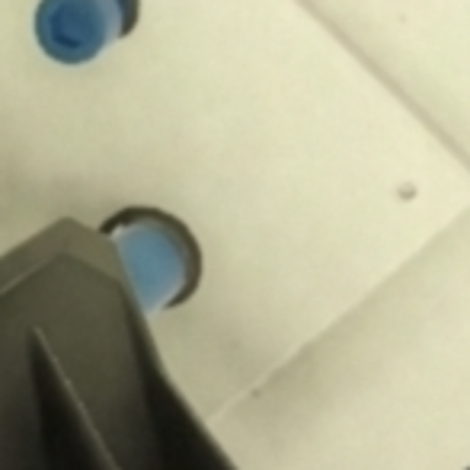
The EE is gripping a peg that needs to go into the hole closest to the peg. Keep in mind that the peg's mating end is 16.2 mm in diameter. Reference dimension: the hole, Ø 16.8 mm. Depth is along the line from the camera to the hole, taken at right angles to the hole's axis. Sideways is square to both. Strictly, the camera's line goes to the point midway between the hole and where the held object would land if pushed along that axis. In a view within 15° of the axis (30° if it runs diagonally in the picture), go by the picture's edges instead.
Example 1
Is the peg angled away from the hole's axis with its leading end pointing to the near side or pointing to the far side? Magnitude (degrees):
far side, 4 degrees
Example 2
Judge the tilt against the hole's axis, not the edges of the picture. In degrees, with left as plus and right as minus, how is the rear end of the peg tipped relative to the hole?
+9°
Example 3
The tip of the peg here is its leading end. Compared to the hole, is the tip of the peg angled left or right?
Right.
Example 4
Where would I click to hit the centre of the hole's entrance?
(148, 259)
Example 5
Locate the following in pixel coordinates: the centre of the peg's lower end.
(146, 264)
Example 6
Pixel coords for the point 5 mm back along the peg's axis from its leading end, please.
(135, 272)
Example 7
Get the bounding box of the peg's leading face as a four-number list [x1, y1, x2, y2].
[107, 223, 186, 305]
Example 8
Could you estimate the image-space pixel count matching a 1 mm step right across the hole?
5.2
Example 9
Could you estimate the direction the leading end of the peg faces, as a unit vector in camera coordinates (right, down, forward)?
[0.47, -0.13, 0.87]
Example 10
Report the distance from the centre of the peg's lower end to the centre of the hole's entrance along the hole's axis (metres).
0.005 m
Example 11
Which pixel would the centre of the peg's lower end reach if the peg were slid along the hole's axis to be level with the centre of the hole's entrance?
(154, 253)
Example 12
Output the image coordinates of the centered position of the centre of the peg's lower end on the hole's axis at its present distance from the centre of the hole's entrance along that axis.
(139, 270)
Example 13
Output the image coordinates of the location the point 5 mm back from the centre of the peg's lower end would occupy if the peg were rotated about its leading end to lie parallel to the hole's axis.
(138, 276)
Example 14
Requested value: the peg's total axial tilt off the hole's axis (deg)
10 degrees
